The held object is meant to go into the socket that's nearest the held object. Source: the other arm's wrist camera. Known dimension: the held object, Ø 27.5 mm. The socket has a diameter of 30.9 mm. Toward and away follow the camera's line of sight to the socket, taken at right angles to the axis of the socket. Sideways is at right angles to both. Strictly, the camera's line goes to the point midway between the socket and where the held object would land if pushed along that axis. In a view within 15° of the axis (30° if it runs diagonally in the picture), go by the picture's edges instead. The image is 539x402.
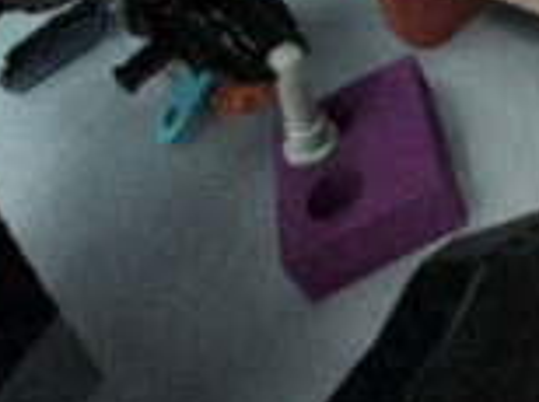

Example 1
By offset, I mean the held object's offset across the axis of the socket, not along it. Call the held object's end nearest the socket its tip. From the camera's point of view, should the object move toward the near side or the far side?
Toward the far side.

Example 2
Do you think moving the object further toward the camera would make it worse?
Yes

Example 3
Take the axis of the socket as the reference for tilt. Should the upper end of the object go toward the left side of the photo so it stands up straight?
Yes

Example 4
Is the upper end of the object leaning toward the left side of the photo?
No

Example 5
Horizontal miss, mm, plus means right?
-11.4 mm

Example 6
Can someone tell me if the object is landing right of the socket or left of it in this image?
It's landing left of it.
